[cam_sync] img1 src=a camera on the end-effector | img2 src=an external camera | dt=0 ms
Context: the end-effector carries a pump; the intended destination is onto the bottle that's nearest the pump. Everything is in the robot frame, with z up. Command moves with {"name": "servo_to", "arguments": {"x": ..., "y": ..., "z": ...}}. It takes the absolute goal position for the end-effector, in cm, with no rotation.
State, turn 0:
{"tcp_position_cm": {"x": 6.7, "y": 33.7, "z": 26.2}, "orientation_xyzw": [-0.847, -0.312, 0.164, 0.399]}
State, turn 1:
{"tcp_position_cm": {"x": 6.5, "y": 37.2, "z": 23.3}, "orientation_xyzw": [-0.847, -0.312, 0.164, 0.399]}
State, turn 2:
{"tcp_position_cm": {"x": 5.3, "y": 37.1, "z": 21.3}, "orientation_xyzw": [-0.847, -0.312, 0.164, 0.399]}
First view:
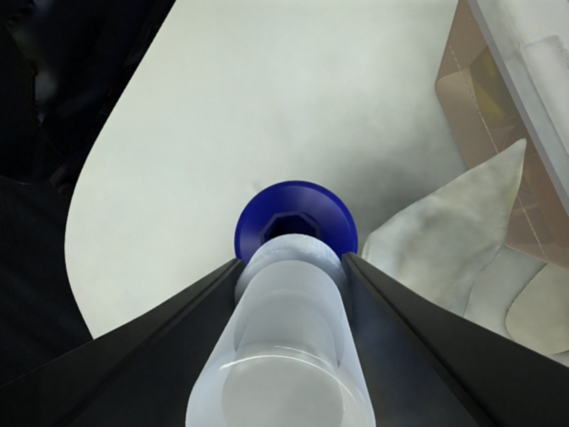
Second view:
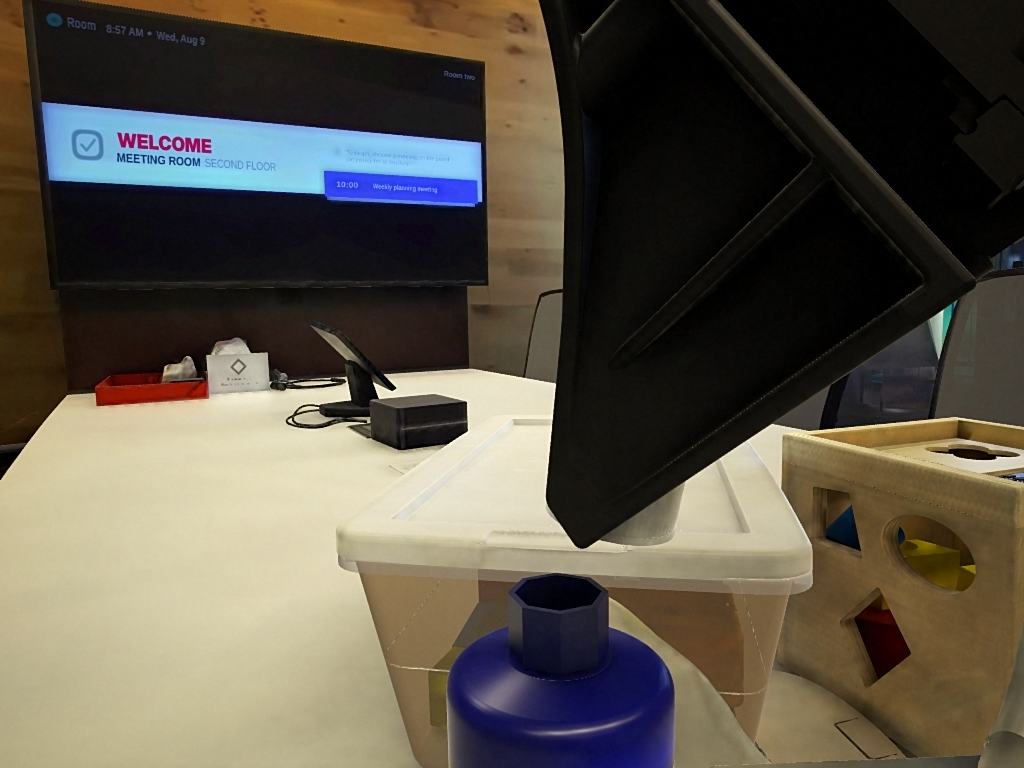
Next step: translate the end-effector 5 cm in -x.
{"name": "servo_to", "arguments": {"x": 0.3, "y": 37.1, "z": 21.3}}

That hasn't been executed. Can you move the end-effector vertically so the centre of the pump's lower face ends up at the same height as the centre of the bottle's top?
{"name": "servo_to", "arguments": {"x": 5.3, "y": 37.1, "z": 19.5}}

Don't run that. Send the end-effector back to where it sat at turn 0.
{"name": "servo_to", "arguments": {"x": 6.7, "y": 33.7, "z": 26.2}}
